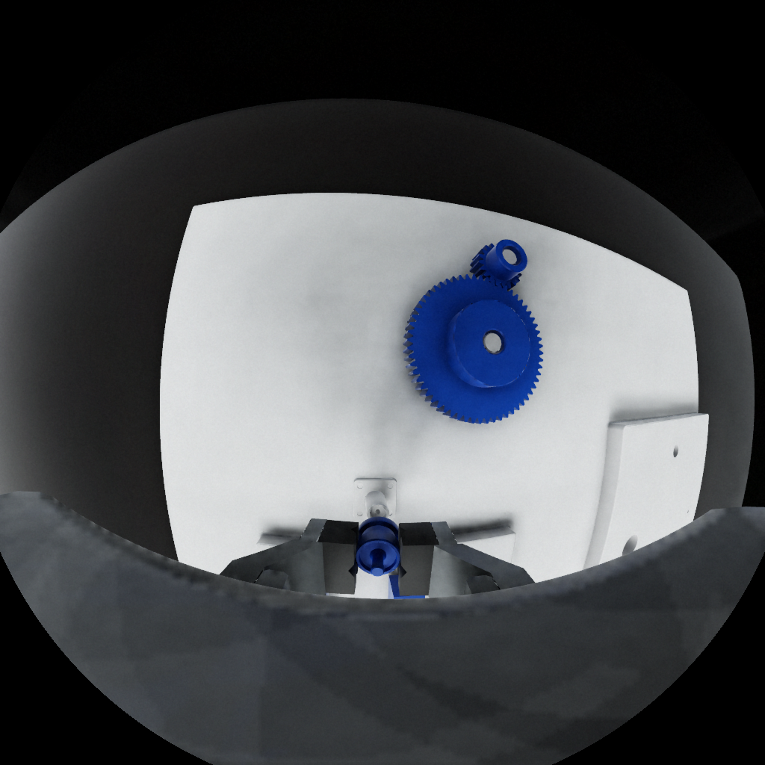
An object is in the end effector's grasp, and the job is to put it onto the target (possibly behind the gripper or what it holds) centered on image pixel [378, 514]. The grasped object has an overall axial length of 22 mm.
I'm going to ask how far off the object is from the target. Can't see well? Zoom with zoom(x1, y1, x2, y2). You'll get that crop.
zoom(330, 480, 440, 590)
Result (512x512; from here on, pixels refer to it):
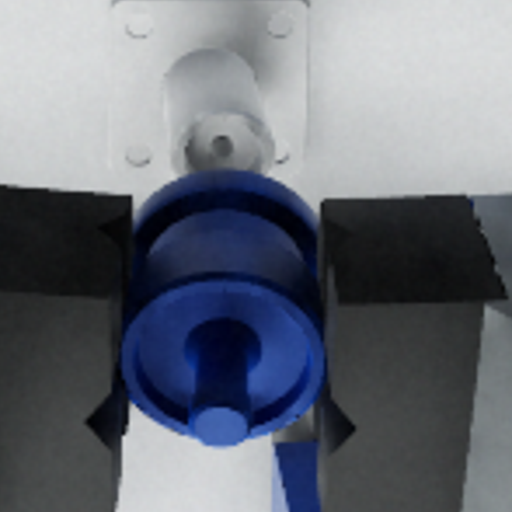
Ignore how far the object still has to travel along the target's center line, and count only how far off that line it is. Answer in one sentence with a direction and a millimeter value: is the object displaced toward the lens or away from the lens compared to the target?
It is displaced 3 mm away from the lens.
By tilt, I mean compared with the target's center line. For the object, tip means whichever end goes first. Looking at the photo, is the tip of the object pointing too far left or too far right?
It's pointing too far right.
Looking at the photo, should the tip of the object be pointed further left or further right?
It should be pointed further left.
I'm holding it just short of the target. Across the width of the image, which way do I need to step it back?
To the right.
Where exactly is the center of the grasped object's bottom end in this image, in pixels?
[225, 253]
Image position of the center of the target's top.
[224, 157]
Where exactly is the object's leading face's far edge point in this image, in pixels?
[243, 334]
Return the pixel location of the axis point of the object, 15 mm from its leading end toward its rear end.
[222, 363]
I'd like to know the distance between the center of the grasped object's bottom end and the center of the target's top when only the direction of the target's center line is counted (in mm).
10
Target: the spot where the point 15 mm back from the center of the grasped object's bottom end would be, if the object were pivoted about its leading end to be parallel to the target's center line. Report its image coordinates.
[246, 359]
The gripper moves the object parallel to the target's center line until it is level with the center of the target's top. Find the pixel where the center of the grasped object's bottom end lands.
[215, 198]
